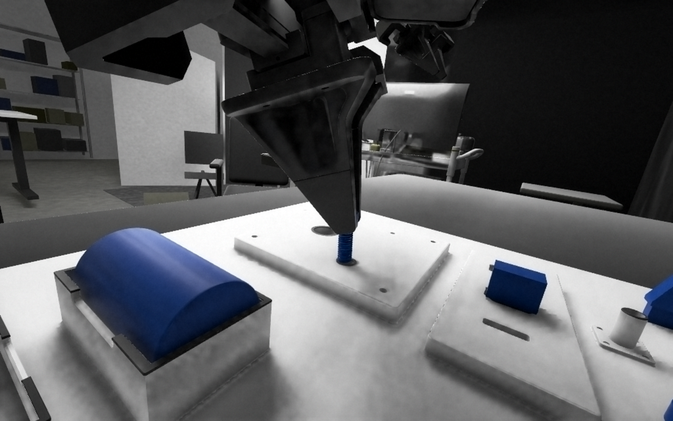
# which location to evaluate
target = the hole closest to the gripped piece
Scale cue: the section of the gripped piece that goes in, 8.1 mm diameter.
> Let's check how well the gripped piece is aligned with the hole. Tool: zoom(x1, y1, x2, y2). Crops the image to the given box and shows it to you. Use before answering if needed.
zoom(300, 200, 400, 300)
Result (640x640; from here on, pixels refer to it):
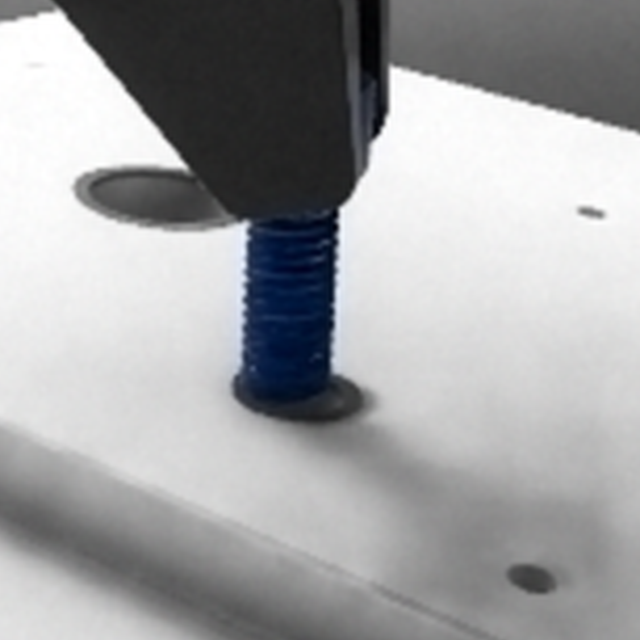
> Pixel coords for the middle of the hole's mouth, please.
(296, 391)
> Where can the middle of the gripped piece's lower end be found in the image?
(285, 383)
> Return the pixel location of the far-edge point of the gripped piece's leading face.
(288, 363)
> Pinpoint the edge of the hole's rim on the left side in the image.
(247, 384)
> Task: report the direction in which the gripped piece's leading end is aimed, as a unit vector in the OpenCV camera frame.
[-0.03, 0.96, 0.27]
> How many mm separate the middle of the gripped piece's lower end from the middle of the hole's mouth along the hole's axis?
1 mm
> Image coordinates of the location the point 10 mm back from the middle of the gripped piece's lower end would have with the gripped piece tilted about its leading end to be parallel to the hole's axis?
(299, 278)
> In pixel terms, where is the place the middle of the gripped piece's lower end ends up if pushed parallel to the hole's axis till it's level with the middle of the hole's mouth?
(284, 393)
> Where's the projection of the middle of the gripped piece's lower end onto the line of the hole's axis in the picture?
(297, 381)
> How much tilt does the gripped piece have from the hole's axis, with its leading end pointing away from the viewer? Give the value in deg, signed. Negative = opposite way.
1
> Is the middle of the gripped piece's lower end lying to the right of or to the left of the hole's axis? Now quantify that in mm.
Left, 1 mm
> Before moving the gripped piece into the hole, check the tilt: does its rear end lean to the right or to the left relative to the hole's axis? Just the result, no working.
Left
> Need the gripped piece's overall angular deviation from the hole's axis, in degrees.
5°
